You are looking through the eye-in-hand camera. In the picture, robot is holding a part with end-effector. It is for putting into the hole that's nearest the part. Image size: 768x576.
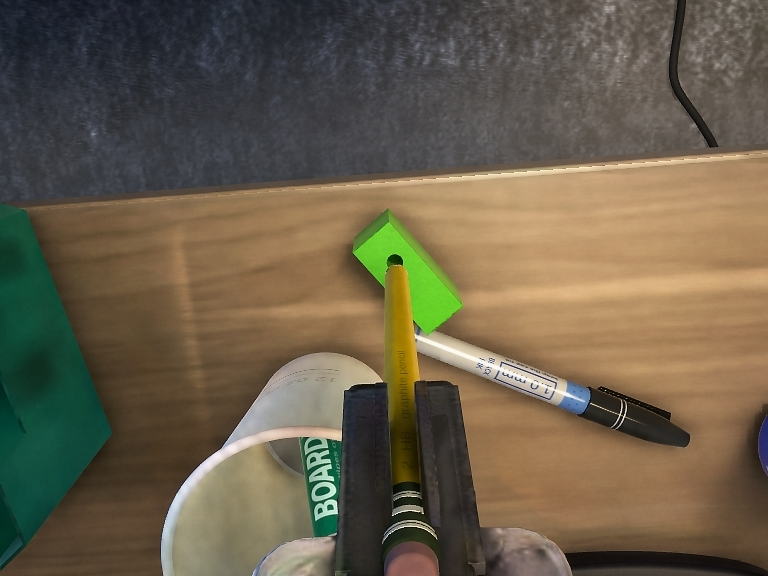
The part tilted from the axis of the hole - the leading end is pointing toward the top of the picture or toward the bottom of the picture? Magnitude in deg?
down, 1°
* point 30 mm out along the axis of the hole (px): (396, 282)
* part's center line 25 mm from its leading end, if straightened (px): (397, 282)
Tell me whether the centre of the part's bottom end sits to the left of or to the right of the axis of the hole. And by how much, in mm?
left, 0.2 mm
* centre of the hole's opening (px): (394, 262)
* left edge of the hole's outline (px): (386, 262)
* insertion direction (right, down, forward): [0.00, -0.26, 0.97]
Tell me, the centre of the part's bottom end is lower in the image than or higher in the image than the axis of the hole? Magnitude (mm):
higher, 5.4 mm
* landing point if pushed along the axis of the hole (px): (394, 248)
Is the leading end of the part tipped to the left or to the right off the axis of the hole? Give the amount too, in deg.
0°
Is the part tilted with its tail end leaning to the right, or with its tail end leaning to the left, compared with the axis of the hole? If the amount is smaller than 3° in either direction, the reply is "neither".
neither
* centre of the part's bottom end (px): (395, 264)
